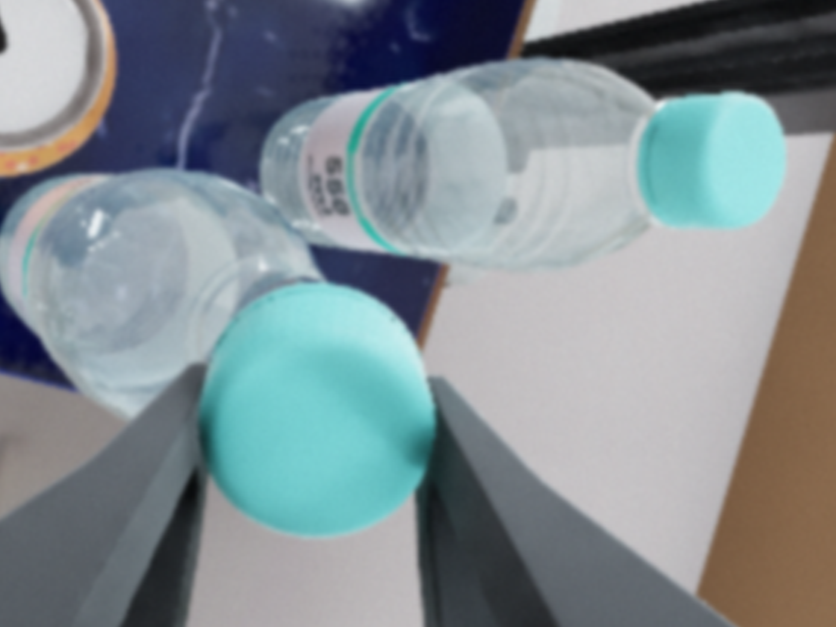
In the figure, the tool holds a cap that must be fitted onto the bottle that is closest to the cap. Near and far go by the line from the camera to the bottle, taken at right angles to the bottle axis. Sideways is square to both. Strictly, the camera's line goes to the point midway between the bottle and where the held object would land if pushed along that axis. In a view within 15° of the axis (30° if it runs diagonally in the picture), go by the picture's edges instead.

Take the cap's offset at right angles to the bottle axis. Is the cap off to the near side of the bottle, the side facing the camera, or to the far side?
near

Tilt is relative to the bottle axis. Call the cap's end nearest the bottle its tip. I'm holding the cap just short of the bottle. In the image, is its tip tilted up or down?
Up

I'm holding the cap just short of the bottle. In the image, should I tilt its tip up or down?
Down

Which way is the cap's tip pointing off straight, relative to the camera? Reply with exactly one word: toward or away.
away

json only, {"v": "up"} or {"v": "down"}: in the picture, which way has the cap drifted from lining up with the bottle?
{"v": "down"}

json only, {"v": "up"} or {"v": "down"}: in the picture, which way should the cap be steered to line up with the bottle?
{"v": "up"}

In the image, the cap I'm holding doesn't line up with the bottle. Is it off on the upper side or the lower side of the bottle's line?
lower
